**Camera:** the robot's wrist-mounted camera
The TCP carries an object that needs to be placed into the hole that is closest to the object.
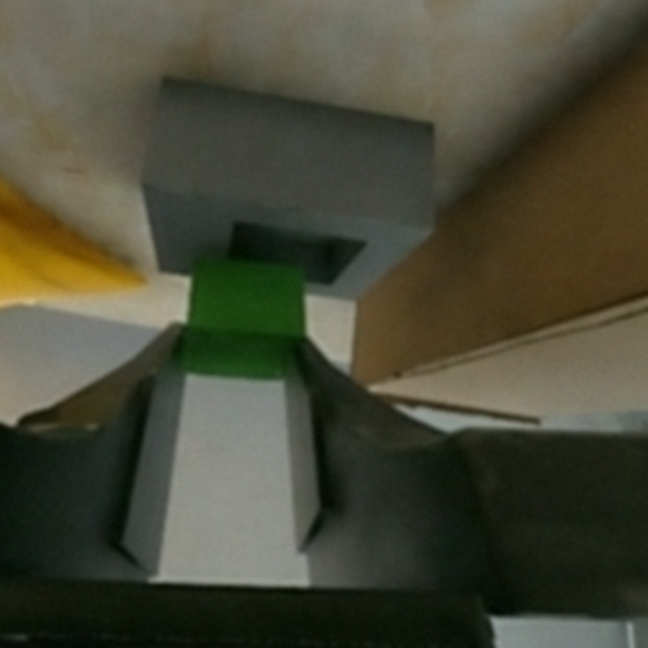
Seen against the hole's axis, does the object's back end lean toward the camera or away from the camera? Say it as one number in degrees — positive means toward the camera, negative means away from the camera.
14
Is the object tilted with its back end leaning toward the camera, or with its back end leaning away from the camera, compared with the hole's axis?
Toward
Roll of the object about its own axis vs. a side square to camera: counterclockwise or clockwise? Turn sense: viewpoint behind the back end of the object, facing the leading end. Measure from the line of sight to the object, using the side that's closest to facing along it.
Clockwise
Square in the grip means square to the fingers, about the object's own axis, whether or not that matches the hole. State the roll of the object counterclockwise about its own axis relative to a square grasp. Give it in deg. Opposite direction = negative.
-9
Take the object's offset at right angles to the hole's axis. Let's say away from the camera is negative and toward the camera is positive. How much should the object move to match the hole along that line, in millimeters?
+16.4 mm
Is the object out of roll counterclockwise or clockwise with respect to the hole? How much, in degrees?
Clockwise, 2 degrees
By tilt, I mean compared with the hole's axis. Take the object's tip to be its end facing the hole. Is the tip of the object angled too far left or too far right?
Too far left
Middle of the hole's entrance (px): (288, 257)
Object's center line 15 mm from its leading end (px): (239, 334)
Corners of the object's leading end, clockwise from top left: (193, 255), (304, 267), (279, 321), (187, 311)
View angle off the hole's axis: 66 degrees
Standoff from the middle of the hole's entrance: 5.9 mm
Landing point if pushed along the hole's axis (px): (243, 273)
